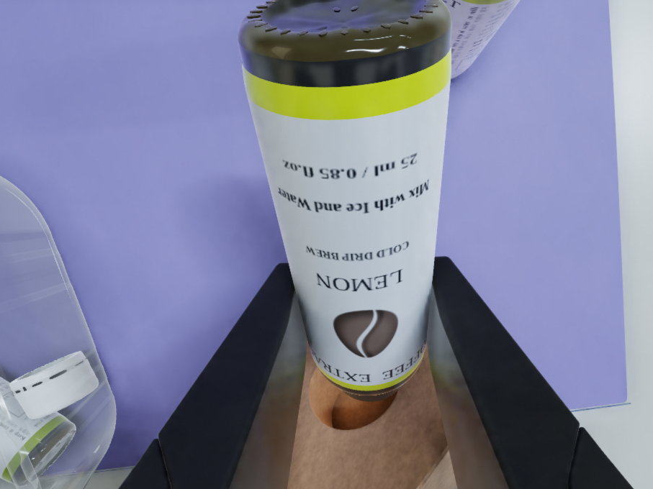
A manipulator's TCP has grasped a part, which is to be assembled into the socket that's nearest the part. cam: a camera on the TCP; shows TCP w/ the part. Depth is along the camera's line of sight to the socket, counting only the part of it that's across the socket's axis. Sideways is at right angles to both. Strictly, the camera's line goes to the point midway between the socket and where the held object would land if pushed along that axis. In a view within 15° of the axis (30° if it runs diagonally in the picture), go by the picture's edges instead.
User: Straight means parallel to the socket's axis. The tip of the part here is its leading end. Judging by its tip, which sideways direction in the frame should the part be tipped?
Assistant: Right
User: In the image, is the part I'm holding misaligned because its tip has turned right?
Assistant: No
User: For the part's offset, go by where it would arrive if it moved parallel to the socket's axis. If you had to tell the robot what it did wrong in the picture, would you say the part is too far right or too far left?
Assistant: I'd say it's too far right.
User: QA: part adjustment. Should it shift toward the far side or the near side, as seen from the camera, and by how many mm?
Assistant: Far side, 9.0 mm
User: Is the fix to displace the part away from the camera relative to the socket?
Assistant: Yes
